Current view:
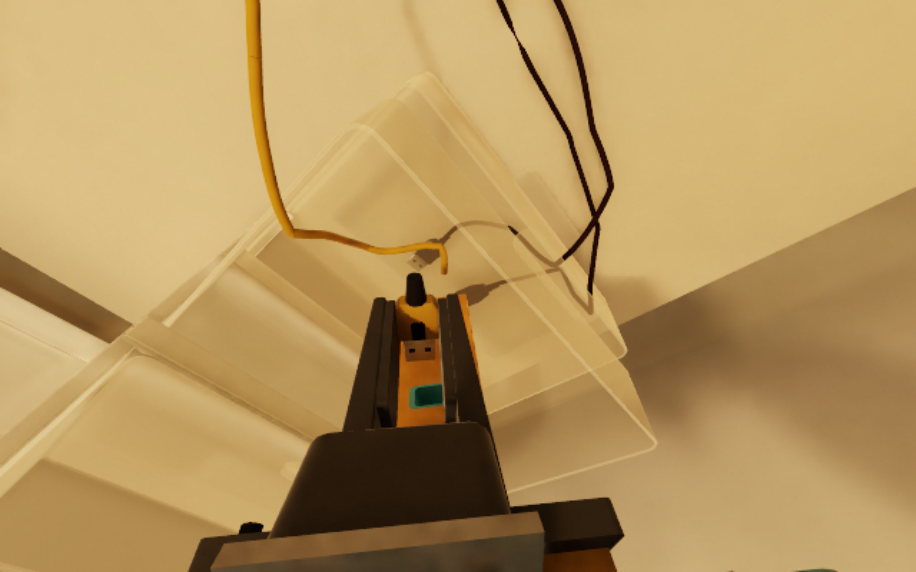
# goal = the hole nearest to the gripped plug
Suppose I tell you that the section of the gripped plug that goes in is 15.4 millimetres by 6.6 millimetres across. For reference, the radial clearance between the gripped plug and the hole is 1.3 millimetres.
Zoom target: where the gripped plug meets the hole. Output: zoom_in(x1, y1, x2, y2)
zoom_in(300, 270, 510, 480)
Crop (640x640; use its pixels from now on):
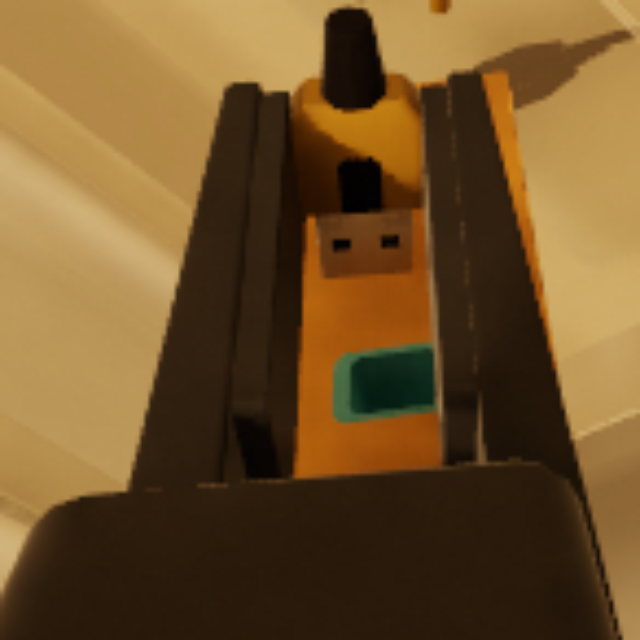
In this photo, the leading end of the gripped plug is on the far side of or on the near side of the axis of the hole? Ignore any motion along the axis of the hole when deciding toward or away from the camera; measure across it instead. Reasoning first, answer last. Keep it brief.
Leading end at (368, 263), hole at (415, 377)
Gap along the axis ≈ 16.2 mm
Pushed straight in, it lands at (387, 342)
Its miss has a component of 41.1 px to the far side
Scale that way ≈ 5.81 px/mm
Offset = 41.1 / 5.81 = 7.1 mm
Answer: Far side
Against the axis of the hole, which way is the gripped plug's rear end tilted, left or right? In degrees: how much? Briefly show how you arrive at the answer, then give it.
Leading end at (368, 263)
30 mm back along its center line: (353, 84)
If it were straight, that would be at (323, 84)
The difference has a component of 29.3 px right
At about 8.81 px/mm, that's 29.3 / 8.81 = 3.3 mm
Its rear end leans asin(3.3 / 30) = 6° that way, so its leading end points left
Answer: 6° right
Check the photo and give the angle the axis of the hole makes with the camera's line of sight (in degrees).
38
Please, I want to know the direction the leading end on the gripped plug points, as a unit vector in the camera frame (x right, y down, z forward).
[-0.01, 0.81, 0.59]
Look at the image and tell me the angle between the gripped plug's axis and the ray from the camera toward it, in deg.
43
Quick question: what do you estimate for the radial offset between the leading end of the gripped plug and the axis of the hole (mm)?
7.5
